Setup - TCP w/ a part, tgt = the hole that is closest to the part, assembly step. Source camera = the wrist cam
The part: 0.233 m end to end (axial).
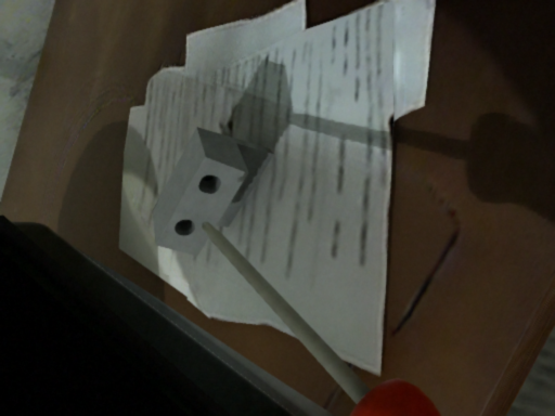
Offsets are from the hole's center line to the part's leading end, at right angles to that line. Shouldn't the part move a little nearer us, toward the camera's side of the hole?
Yes
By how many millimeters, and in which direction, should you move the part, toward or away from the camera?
4 mm toward the camera
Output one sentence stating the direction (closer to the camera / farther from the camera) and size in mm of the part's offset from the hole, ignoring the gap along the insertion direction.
The part is 4 mm farther from the camera.
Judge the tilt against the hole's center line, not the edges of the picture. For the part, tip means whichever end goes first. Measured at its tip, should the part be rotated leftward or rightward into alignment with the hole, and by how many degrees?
Rightward, 16.2°
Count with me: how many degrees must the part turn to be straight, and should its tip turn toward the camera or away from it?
6.5 degrees, toward the camera.
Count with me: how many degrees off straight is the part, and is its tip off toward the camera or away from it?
6.5 degrees, away from the camera.
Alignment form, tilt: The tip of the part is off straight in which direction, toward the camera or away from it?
The tip is off straight by 6.5° away from the camera.
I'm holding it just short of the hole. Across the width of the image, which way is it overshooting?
To the left.
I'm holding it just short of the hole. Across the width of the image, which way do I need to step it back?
To the right.
